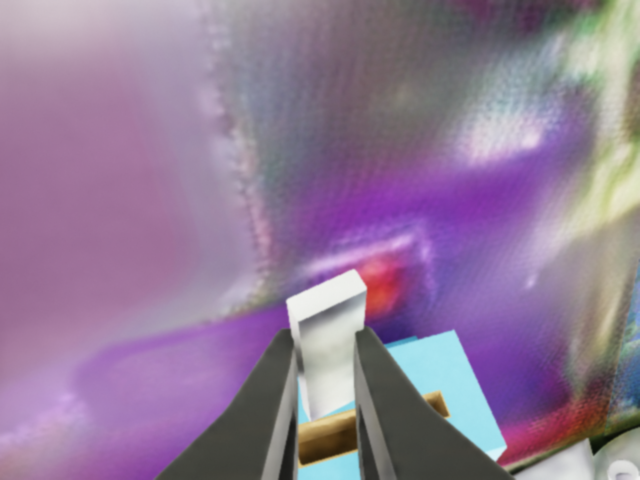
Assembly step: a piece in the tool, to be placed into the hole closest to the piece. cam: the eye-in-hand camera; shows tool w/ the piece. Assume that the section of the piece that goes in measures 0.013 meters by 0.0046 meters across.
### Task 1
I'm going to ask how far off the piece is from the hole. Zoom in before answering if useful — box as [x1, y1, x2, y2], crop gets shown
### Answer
[200, 250, 430, 480]
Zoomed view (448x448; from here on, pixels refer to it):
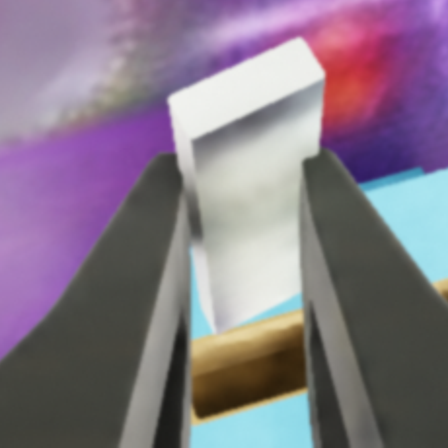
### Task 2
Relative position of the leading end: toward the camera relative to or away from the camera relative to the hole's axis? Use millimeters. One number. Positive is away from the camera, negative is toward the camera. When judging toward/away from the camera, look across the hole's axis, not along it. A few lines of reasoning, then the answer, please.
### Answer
Leading end at [253, 296], hole at [252, 364]
Gap along the axis ≈ 17.7 mm
Pushed straight in, it lands at [256, 339]
Its miss has a component of 24.5 px away from the camera
Scale that way ≈ 7.36 px/mm
Offset = 24.5 / 7.36 = 3.3 mm
Answer: +3.3
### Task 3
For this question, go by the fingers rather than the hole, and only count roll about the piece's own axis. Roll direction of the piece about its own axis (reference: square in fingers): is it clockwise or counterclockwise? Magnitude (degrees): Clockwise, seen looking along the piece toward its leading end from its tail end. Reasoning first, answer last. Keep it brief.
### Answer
Across its leading end, its midline runs from [207, 320] to [299, 272]
Square in the fingers, that would run from [201, 297] to [305, 294]
So it's rolled about 26° counterclockwise
Answer: Counterclockwise, 26°
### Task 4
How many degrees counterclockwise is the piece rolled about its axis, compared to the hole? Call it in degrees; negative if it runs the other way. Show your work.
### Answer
Across its leading end, its midline runs from [207, 320] to [299, 272]
Matched to the hole, that would run from [203, 310] to [303, 282]
So it's rolled about 11° counterclockwise
Answer: +11
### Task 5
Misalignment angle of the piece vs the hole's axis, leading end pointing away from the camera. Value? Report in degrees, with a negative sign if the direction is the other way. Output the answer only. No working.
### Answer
+1
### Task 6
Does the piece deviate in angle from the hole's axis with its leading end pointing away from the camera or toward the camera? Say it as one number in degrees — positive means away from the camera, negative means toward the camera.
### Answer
+1
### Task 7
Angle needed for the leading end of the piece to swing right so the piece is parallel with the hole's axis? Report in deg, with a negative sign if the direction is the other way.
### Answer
+1
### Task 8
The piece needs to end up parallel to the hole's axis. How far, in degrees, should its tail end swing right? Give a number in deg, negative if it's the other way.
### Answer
-1
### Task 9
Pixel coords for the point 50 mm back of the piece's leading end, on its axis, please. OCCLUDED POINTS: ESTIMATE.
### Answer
[249, 112]
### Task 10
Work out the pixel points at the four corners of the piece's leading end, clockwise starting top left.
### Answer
[199, 303], [290, 257], [308, 288], [215, 336]
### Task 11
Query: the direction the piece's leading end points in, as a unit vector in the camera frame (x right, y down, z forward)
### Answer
[0.02, 0.56, 0.83]
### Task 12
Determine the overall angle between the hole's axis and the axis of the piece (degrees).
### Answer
1°
